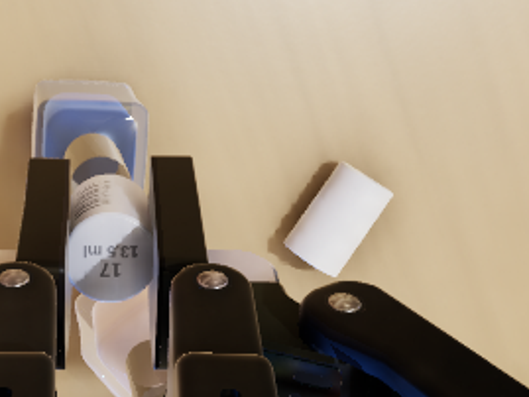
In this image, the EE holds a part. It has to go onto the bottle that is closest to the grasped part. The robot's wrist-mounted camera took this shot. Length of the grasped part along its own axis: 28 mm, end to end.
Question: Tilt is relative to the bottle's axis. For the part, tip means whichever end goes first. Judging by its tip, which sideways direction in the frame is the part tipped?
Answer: Right
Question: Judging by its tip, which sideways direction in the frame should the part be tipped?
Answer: Left
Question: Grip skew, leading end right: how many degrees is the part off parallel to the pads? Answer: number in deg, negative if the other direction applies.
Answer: 0
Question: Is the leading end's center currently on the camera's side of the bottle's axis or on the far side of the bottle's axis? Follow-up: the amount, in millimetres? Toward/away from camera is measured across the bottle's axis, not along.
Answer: 3.2 mm to the far side
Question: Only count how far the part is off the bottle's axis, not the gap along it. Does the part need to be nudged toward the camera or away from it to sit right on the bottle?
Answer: Toward it
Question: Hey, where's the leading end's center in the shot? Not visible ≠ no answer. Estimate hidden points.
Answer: [108, 215]
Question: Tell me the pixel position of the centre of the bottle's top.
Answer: [100, 186]
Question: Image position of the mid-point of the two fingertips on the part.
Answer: [110, 207]
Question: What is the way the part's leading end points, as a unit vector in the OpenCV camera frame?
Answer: [0.02, -0.29, 0.96]
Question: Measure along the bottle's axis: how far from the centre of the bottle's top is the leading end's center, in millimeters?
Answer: Hard to tell when looking along the axis: about 3 to 25 mm. A look from the side would settle it.
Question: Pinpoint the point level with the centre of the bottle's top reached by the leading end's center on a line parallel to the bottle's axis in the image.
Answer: [104, 201]
